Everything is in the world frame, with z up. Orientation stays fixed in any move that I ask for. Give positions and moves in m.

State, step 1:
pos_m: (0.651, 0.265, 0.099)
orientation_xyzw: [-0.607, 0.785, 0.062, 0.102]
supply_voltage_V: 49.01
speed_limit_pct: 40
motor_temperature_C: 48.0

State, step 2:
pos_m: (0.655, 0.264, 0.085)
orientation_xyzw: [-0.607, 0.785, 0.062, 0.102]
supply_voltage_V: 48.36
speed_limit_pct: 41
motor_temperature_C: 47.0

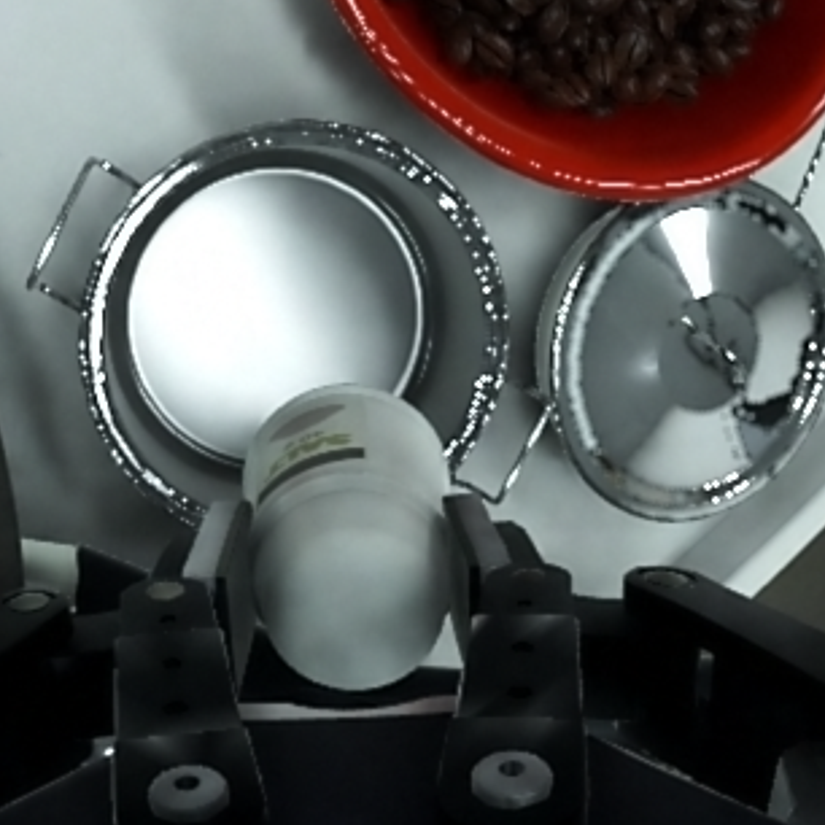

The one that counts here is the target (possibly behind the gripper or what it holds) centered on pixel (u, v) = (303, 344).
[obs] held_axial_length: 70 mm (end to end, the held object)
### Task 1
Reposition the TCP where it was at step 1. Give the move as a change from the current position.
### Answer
(-0.004, 0.001, 0.014)
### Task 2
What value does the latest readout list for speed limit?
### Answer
41%
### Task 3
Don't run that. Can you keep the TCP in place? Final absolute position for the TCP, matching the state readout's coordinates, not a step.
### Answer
(0.655, 0.264, 0.085)
